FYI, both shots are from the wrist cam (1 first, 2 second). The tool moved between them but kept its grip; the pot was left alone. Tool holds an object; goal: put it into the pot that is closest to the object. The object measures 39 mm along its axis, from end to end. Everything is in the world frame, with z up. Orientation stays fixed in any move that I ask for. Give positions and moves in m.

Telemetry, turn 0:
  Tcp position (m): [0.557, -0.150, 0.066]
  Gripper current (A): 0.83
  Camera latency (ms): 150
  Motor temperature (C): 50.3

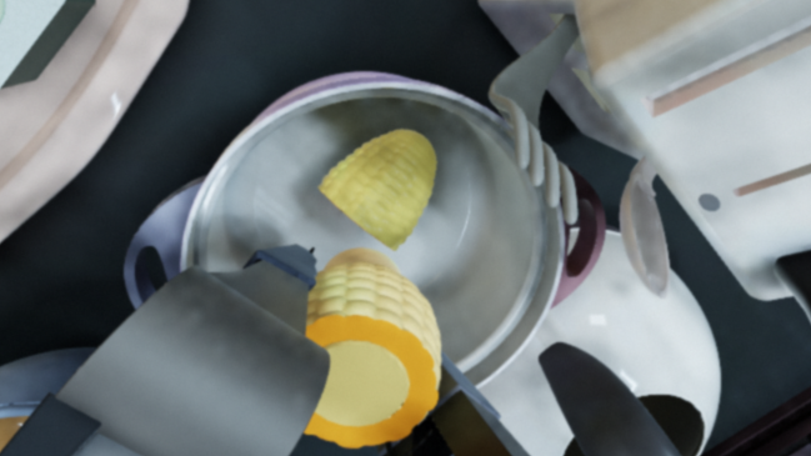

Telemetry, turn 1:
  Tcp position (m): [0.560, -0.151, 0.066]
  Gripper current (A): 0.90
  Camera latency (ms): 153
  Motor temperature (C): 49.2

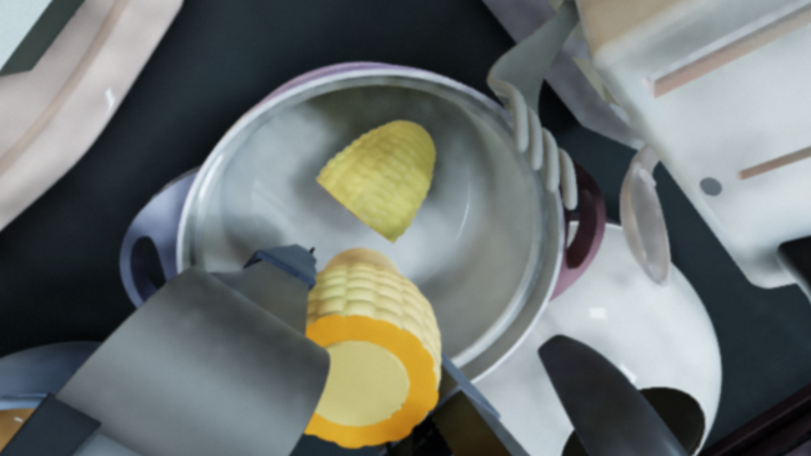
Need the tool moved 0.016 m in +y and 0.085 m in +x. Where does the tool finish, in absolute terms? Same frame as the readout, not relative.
[0.645, -0.135, 0.066]
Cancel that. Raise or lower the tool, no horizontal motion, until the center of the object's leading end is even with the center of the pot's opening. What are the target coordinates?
[0.560, -0.151, 0.058]
